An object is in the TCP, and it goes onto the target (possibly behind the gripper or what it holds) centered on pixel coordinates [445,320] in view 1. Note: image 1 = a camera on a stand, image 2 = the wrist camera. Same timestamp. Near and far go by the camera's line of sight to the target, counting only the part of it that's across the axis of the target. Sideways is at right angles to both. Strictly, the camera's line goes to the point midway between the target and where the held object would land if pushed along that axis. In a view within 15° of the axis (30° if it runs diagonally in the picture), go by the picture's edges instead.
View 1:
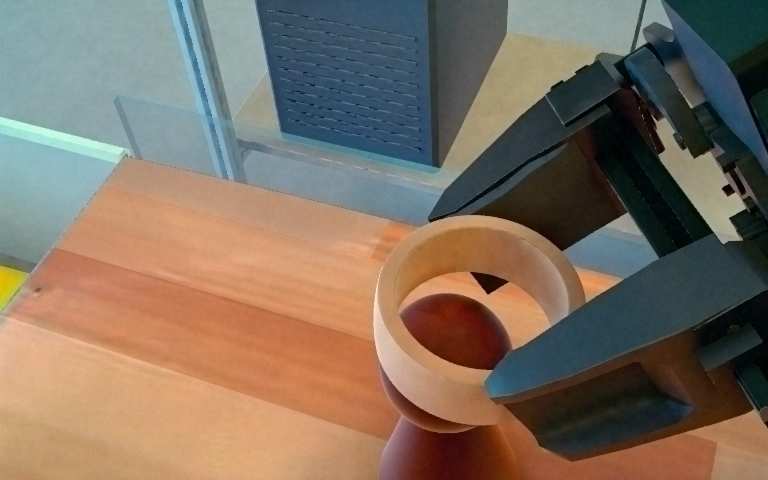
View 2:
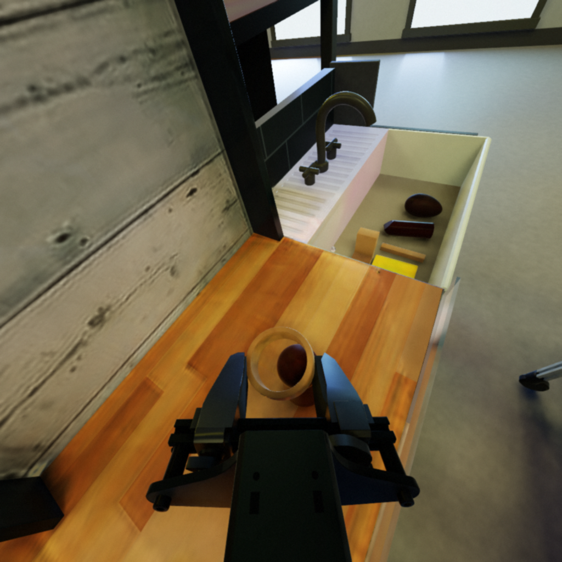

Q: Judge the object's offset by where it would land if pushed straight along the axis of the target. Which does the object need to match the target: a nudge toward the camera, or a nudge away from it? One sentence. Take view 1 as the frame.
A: It needs a nudge away from the camera.
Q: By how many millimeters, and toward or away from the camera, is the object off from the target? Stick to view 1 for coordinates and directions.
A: 6.7 mm toward the camera.
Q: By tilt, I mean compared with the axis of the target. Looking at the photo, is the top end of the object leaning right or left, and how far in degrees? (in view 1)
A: Right, 6°
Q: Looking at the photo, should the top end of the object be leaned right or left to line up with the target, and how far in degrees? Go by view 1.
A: Left, 6°
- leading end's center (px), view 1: (473, 337)
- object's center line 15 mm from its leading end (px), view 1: (481, 295)
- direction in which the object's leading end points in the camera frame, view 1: [-0.04, 0.63, 0.78]
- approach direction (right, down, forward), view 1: [0.06, 0.65, 0.76]
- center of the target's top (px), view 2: (295, 359)
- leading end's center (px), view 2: (283, 364)
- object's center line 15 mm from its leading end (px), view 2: (278, 360)
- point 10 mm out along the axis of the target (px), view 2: (294, 354)
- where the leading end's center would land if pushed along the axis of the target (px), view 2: (284, 366)
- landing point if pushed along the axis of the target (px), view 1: (472, 346)
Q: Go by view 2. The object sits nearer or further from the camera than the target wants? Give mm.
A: Nearer, 0.8 mm.
